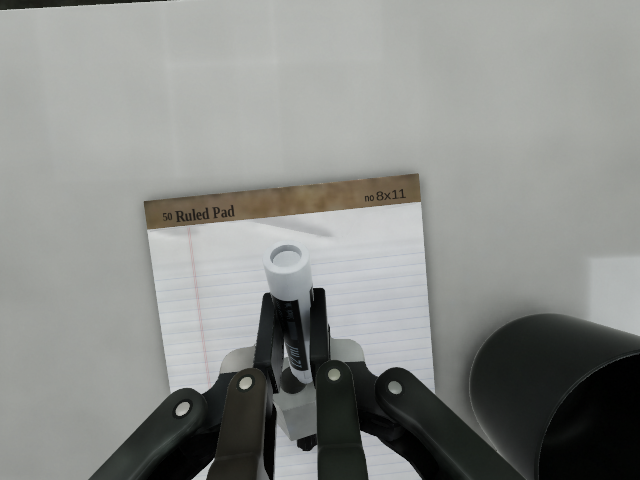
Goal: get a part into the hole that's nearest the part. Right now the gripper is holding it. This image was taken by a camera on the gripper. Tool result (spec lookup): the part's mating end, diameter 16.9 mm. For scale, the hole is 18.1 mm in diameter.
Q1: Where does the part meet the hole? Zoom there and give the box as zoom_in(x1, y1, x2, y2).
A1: zoom_in(260, 310, 390, 440)
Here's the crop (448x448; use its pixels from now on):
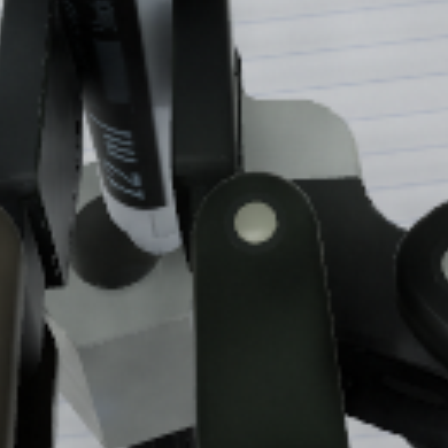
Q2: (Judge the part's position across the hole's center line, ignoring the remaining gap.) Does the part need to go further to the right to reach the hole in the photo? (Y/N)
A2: N
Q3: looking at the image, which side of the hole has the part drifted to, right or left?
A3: right
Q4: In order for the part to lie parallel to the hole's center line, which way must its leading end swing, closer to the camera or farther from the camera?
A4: closer
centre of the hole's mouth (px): [115, 238]
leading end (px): [159, 218]
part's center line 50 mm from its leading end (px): [134, 74]
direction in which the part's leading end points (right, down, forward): [0.04, 0.74, 0.67]
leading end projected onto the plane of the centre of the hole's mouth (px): [161, 229]
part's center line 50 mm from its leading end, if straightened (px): [128, 35]
